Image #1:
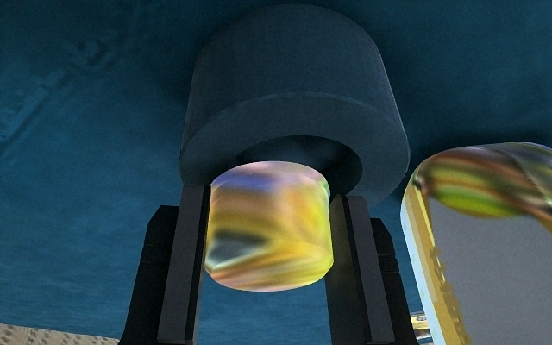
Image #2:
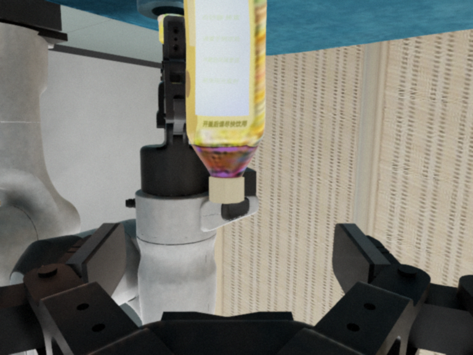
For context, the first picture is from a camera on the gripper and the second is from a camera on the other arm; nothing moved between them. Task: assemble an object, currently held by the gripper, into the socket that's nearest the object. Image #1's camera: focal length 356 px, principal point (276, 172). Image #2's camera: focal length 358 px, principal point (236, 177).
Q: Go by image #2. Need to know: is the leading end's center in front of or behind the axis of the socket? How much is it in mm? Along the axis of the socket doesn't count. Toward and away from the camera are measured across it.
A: 7 mm behind

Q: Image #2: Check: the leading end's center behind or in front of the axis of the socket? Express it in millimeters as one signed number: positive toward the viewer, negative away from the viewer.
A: -7

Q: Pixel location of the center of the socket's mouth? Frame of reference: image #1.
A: (293, 179)

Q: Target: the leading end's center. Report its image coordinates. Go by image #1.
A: (268, 194)

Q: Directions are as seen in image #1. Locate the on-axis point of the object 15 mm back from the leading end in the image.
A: (269, 242)

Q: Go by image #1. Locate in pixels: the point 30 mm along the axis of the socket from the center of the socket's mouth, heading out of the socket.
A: (300, 280)

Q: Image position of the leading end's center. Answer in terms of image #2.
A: (174, 18)

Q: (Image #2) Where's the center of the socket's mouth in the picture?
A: (171, 12)

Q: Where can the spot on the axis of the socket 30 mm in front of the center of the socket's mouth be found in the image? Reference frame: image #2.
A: (172, 43)

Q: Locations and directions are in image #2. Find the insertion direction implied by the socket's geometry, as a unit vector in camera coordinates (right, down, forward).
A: [0.00, -0.99, -0.14]

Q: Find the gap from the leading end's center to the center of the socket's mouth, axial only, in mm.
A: 4

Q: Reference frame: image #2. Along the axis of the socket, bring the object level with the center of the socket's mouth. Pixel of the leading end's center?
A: (174, 14)

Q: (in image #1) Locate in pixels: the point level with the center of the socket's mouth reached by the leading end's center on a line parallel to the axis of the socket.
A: (268, 183)

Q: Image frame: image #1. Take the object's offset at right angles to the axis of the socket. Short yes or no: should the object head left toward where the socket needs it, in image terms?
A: No

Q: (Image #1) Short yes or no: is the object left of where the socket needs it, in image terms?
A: Yes

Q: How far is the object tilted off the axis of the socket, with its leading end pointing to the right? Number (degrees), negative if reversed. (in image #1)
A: 0
